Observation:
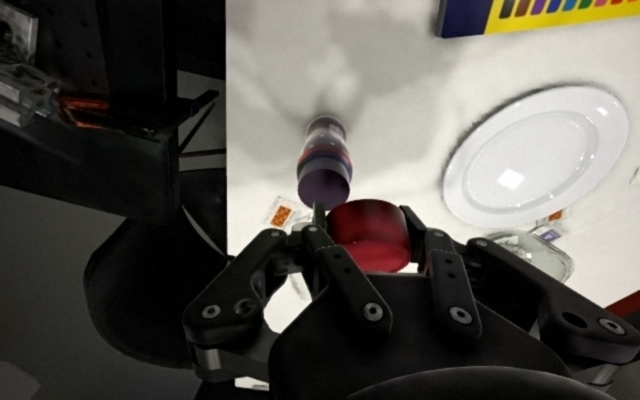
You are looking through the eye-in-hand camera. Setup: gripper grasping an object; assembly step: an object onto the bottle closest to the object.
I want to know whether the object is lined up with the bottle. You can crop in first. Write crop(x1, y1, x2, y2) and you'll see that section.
crop(220, 110, 450, 340)
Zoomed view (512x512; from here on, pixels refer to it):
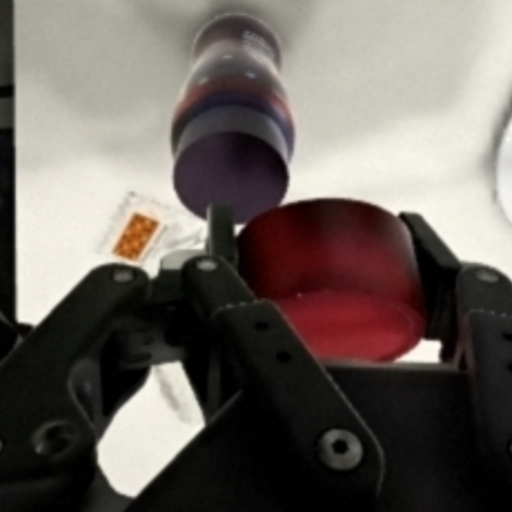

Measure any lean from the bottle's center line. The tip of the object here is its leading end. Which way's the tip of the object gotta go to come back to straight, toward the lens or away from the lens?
Away

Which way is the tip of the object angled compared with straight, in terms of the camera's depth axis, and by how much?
Toward the camera, 12°

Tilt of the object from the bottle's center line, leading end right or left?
Right

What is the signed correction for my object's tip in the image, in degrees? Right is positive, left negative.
-2°

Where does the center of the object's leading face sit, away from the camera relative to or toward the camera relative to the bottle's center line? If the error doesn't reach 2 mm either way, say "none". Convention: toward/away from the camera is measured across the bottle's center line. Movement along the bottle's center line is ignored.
none

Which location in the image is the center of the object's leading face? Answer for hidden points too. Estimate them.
(318, 252)

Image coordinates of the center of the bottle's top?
(230, 182)

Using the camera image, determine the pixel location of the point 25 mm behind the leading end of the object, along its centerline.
(325, 330)

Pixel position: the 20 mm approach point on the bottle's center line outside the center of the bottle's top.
(229, 218)

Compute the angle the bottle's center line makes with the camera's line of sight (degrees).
36°

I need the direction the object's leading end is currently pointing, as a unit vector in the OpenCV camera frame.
[0.05, -0.77, 0.64]

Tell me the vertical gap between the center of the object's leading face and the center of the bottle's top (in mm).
40 mm

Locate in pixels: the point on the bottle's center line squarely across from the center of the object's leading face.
(228, 260)

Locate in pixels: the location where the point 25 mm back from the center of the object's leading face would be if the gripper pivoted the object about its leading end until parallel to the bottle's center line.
(329, 319)

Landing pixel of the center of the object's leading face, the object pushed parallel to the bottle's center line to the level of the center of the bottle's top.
(306, 174)

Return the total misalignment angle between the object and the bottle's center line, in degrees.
12°
